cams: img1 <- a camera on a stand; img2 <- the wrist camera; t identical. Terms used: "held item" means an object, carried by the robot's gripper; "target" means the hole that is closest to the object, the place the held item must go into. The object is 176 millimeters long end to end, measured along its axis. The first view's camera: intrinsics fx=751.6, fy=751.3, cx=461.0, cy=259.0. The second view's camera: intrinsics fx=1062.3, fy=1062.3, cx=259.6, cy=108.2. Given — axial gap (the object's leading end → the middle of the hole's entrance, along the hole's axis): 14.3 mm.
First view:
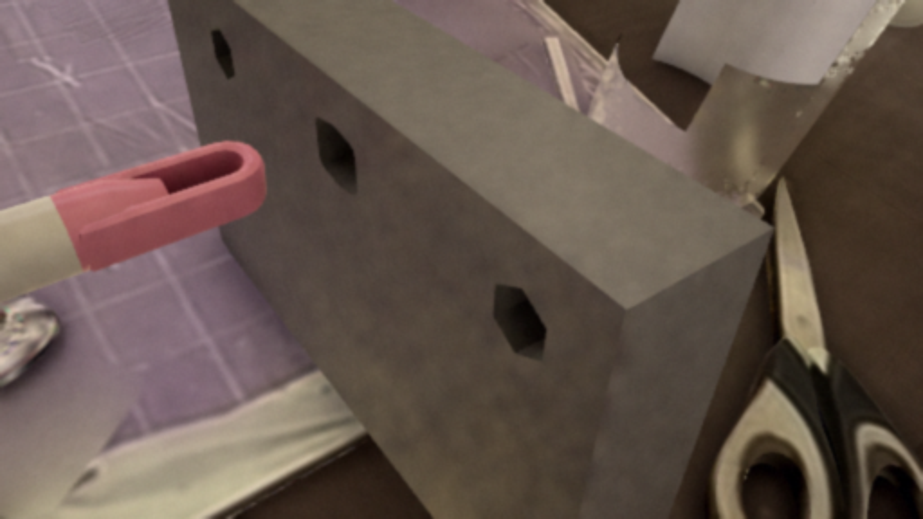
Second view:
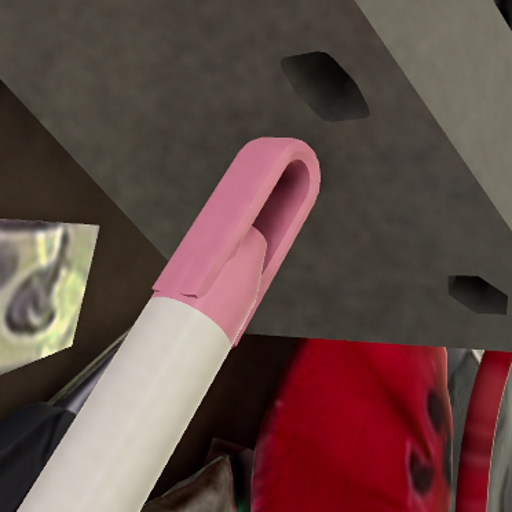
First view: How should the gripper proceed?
Shift the object 2 mm down in the image. Then slide it straight in.
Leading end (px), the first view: (262, 168)
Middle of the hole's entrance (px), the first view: (336, 156)
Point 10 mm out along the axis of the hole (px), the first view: (287, 172)
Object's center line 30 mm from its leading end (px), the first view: (85, 227)
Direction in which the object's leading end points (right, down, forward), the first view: [0.80, -0.37, 0.47]
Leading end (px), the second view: (294, 148)
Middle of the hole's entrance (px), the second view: (325, 87)
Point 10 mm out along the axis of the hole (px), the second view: (298, 132)
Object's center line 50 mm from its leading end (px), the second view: (123, 435)
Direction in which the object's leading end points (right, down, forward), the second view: [0.45, -0.71, 0.54]
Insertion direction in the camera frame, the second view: [0.45, -0.70, 0.55]
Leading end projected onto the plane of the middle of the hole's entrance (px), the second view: (332, 83)
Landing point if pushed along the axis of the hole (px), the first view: (333, 145)
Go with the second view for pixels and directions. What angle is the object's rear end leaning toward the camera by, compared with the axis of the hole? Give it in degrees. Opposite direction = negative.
0
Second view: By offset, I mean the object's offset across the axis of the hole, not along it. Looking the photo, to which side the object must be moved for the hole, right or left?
Left
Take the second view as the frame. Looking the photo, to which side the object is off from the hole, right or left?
Right
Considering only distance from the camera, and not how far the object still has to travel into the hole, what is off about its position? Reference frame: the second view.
It is too close to the camera
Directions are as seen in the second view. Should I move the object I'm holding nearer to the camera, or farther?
I should move it farther.
